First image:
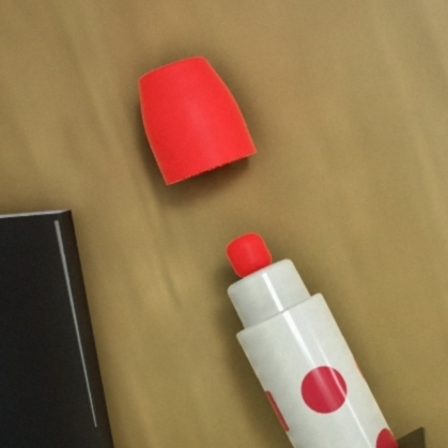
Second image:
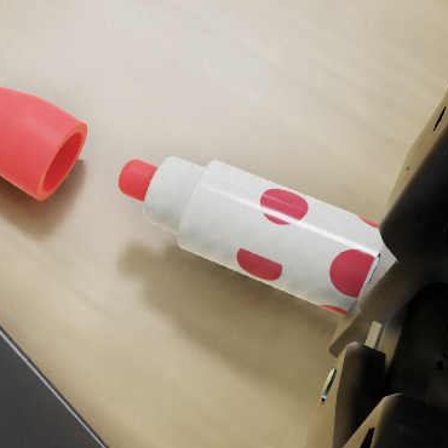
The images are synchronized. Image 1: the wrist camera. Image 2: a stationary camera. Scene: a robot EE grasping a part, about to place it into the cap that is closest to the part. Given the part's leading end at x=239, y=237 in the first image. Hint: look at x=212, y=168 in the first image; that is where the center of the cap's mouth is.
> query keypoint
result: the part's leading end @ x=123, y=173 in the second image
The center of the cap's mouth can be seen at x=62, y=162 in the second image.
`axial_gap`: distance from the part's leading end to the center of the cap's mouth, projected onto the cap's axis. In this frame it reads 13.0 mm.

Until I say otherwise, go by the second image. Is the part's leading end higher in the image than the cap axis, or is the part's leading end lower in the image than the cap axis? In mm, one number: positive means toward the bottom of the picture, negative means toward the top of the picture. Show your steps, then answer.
Leading end at x=123, y=173, cap at x=62, y=162
Gap along the axis ≈ 13.0 mm
Pushed straight in, it lands at x=64, y=137
Its miss has a component of 22.0 px toward the top of the picture
Scale that way ≈ 5.28 px/mm
Offset = 22.0 / 5.28 = 4.2 mm
=> -4.2
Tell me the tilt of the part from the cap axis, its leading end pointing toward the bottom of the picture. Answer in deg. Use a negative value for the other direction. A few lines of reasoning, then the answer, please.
Leading end at x=123, y=173
30 mm back along its center line: x=274, y=234
If it were straight, that would be at x=263, y=259
The difference has a component of 26.5 px toward the top of the picture
At about 5.67 px/mm, that's 26.5 / 5.67 = 4.7 mm
Its back end leans asin(4.7 / 30) = 9° that way, so its leading end points toward the bottom of the picture
=> 9
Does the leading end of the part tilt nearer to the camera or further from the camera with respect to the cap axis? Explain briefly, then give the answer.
If it were straight, the part would be seen about 78° from end-on
It's seen about 73° from end-on
Its back end leans 78 - 73 = 5° nearer to the camera, so its leading end points further from the camera
=> Further
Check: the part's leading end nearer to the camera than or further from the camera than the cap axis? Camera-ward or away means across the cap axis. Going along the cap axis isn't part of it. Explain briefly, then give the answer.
The second image: leading end at x=123, y=173, cap at x=62, y=162
The first image: leading end at x=239, y=237, cap at x=212, y=168
Let g be the gap along the axis, d the offset away from the second image's camera, and s the offset downward in the second image
s ≈ -4.2 mm
In the second image it looks 10.6 mm out along the axis: 0.96 g + 0.26 d = 10.6
In the first image it looks -0.1 mm across the axis (right is positive): 0.5 d - 0.87 s = -0.1
Solving: g = 13.1 mm, d = -7.5 mm
=> Nearer
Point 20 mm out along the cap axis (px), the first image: x=253, y=269
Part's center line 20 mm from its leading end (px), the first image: x=291, y=337
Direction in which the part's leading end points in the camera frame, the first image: [-0.44, -0.89, -0.08]
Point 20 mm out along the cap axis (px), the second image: x=149, y=215
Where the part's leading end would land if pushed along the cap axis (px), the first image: x=211, y=168
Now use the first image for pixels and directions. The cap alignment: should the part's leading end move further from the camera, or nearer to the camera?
Further
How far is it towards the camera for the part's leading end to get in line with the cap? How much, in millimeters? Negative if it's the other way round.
-8.5
